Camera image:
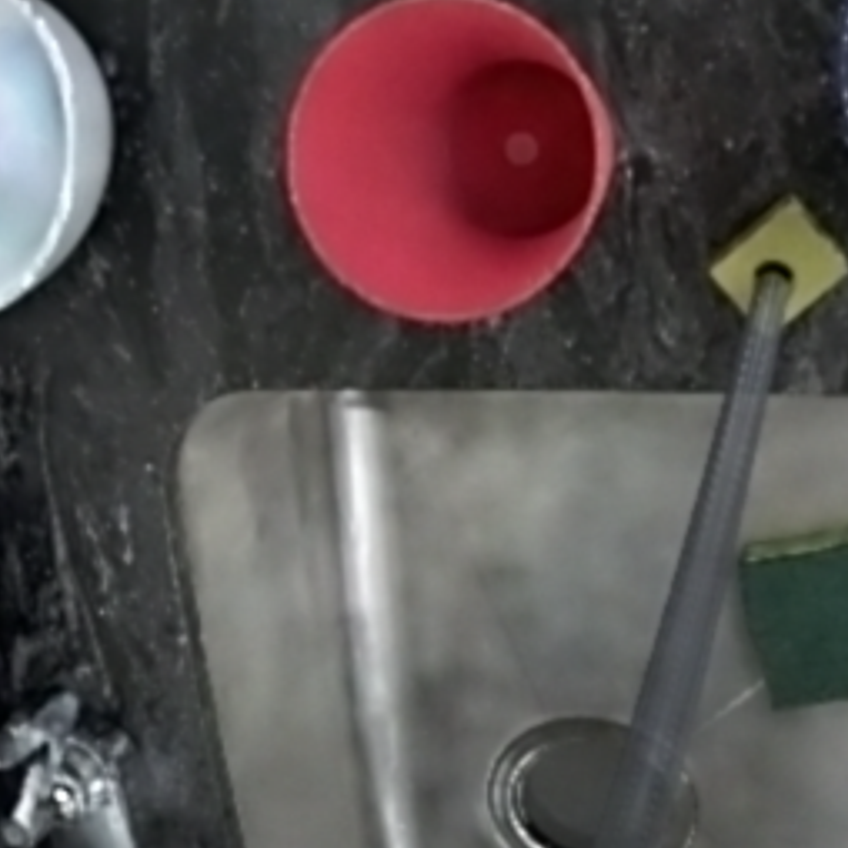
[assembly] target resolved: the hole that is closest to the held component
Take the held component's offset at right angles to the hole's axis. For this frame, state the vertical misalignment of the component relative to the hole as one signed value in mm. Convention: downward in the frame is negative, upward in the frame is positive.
-1.5 mm
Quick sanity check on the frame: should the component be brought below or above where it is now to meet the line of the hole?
Above
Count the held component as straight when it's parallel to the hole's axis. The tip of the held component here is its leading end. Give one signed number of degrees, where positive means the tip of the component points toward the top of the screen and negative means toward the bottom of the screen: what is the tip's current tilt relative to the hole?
17.2
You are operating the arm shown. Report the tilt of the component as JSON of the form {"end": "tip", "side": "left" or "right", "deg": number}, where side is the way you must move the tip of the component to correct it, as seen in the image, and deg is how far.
{"end": "tip", "side": "left", "deg": 4.3}
